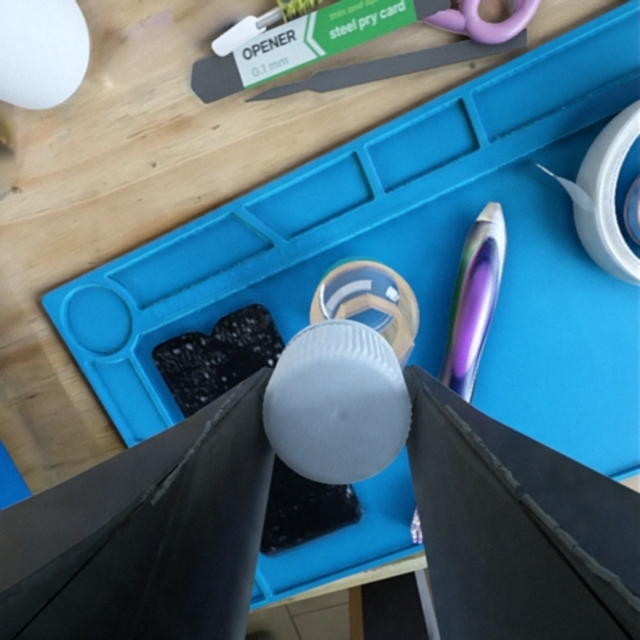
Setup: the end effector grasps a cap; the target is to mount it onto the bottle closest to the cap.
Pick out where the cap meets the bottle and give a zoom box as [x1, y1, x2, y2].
[180, 230, 440, 490]
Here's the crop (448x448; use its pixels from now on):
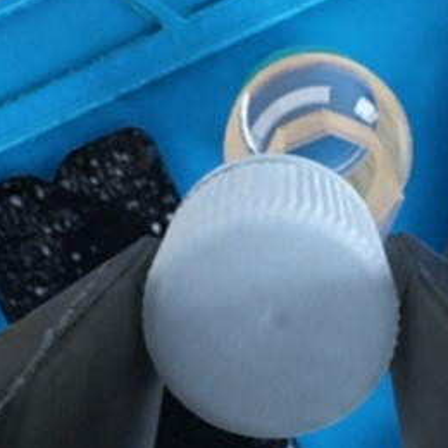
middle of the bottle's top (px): [329, 198]
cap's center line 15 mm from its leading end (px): [270, 298]
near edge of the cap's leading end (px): [258, 153]
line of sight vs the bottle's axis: 16°
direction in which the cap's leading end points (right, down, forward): [0.06, -0.24, 0.97]
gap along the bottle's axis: 22.9 mm
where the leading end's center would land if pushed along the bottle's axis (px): [273, 210]
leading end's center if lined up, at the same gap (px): [341, 240]

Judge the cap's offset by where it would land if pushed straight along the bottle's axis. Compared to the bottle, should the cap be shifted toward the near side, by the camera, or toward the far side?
Toward the near side, 1.1 mm.

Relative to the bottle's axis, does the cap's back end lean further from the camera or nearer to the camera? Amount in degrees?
1° further
